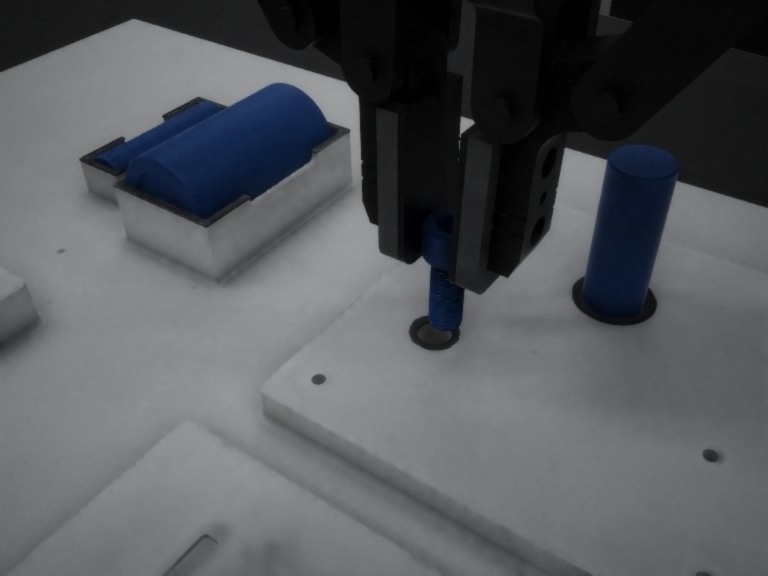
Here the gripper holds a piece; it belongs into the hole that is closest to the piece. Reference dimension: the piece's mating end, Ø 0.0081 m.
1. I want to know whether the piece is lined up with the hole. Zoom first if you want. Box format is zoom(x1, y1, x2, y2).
zoom(370, 190, 590, 410)
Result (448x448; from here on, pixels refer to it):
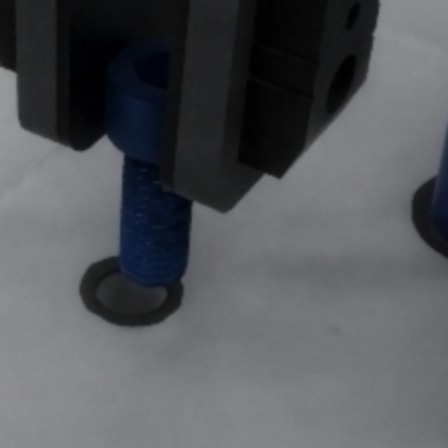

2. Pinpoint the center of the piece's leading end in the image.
(153, 266)

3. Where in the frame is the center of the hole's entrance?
(131, 289)

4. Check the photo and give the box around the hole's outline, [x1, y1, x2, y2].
[95, 266, 167, 314]

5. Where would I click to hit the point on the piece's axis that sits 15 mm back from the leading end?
(158, 167)

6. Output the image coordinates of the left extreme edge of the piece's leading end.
(118, 264)

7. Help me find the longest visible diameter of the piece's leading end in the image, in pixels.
69

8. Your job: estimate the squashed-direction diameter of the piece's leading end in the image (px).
47

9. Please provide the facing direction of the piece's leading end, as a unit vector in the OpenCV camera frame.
[0.01, 0.76, 0.65]

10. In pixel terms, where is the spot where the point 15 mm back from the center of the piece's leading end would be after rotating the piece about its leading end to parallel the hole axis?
(158, 166)

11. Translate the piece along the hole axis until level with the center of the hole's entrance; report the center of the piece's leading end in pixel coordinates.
(150, 312)

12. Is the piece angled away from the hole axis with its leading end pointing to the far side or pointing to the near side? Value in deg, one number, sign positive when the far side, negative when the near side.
+1

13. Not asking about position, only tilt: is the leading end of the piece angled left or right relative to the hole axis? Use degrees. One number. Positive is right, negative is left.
0

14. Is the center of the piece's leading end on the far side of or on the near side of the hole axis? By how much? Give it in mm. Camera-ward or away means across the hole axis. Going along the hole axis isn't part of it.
4 mm to the near side

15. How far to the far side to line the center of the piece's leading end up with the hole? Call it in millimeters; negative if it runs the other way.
+4

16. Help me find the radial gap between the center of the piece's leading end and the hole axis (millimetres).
5
